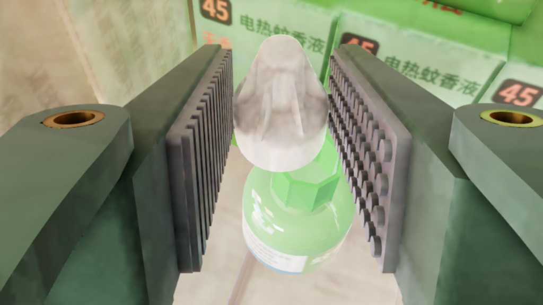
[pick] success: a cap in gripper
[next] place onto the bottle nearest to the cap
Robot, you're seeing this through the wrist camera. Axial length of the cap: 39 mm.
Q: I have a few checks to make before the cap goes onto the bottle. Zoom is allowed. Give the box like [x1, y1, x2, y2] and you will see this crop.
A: [120, 0, 390, 270]
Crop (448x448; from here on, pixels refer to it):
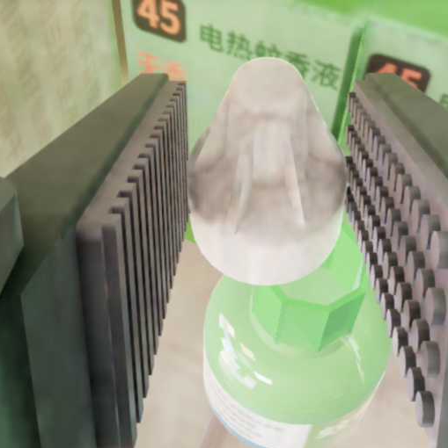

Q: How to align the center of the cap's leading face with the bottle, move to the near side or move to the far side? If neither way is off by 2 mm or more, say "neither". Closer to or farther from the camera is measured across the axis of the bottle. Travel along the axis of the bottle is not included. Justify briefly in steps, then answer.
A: Lower end at [266, 216], bottle at [315, 261]
Gap along the axis ≈ 5.3 mm
Pushed straight on, it lands at [264, 232]
Its miss has a component of 19.6 px to the far side
Scale that way ≈ 4.53 px/mm
Offset = 19.6 / 4.53 = 4.3 mm
So: near side

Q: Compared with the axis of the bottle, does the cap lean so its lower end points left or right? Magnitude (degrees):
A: right, 2 deg

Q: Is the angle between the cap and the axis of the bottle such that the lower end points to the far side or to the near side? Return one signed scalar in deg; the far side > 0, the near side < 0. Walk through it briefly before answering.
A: If it were straight, the cap would be seen about 36° from end-on
It's seen about 26° from end-on
Its top leans 36 - 26 = 10° to the near side, so its lower end points to the far side
So: 10

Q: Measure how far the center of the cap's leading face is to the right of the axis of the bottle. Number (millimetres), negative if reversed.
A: -10.1

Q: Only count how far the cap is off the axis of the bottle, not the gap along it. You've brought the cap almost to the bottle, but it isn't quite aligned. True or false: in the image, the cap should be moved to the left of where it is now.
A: False

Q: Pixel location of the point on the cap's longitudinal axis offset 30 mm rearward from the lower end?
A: [267, 122]

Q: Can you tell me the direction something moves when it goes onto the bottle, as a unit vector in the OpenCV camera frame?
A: [-0.05, 0.54, 0.84]

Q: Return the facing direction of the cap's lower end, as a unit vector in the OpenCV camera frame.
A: [0.01, 0.40, 0.92]

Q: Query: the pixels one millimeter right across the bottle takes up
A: 5.5

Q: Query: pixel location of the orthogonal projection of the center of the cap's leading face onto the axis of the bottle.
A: [318, 245]
